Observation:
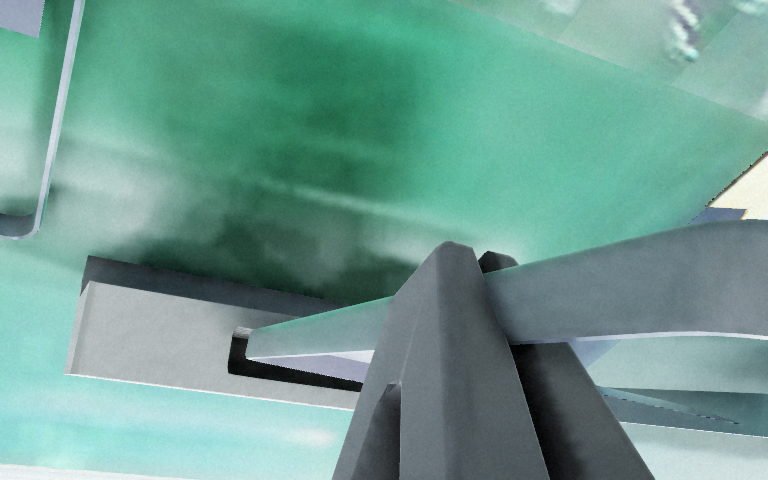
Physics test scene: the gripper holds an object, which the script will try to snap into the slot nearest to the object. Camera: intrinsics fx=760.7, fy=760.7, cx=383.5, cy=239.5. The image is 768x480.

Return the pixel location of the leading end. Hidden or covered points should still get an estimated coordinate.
(378, 371)
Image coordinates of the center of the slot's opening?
(372, 371)
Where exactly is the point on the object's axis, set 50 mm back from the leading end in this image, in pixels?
(457, 377)
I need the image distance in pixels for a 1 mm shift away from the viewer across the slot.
3.3
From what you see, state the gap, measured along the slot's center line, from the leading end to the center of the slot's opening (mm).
4.0 mm
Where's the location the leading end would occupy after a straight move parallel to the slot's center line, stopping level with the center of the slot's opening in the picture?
(372, 371)
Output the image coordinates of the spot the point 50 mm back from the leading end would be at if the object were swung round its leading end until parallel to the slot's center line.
(472, 371)
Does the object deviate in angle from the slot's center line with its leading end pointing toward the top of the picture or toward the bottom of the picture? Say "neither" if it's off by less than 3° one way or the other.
neither
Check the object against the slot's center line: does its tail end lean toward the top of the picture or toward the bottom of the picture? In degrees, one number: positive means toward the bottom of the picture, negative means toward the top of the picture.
1
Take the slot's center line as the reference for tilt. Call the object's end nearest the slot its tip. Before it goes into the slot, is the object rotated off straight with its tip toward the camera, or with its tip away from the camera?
It's rotated with its tip away from the camera.
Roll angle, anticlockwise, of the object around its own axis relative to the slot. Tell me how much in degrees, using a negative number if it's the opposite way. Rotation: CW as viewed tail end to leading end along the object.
-3
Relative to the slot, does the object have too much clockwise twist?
Yes.
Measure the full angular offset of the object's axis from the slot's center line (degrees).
5°
